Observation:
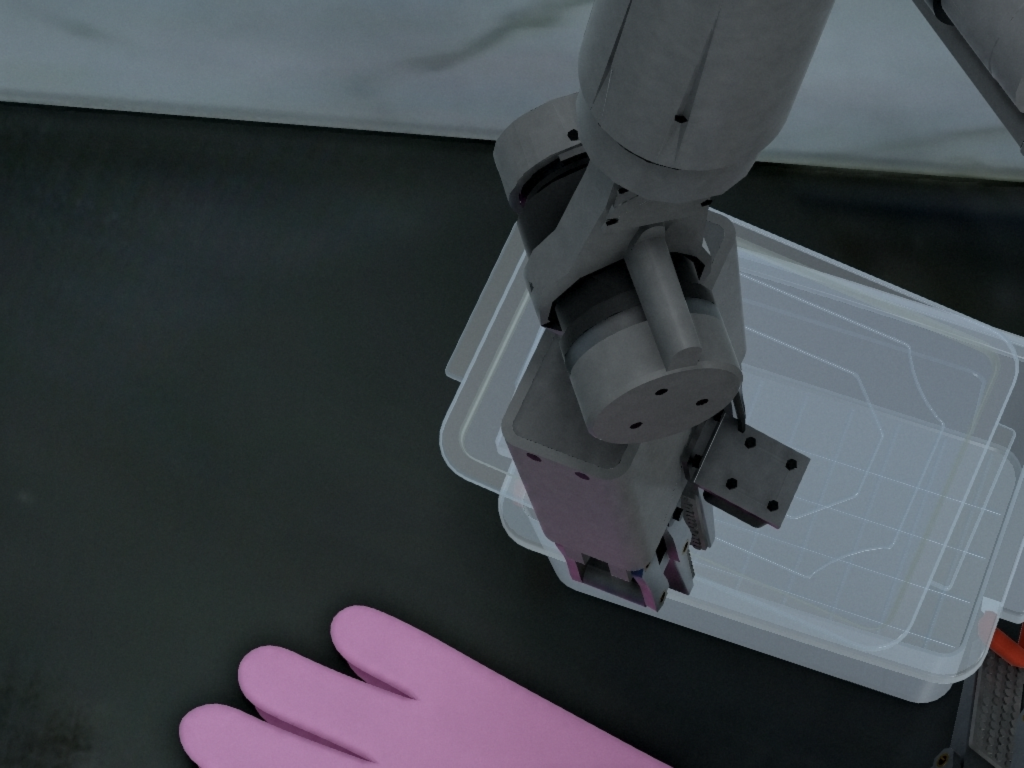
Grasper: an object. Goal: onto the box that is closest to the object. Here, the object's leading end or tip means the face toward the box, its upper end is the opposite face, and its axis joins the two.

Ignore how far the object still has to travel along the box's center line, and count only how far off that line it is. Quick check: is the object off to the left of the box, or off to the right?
It's off to the left.
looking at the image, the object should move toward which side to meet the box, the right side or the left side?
the right side
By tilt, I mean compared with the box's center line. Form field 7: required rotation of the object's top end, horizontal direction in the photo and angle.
Left, 5.7°
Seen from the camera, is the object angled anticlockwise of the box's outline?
No
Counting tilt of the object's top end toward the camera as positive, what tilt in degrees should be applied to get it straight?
-2.7°
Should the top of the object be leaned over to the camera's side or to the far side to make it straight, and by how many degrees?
To the far side, 2.7 degrees.
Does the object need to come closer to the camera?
Yes.
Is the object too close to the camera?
No.
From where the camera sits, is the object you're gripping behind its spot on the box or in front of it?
Behind
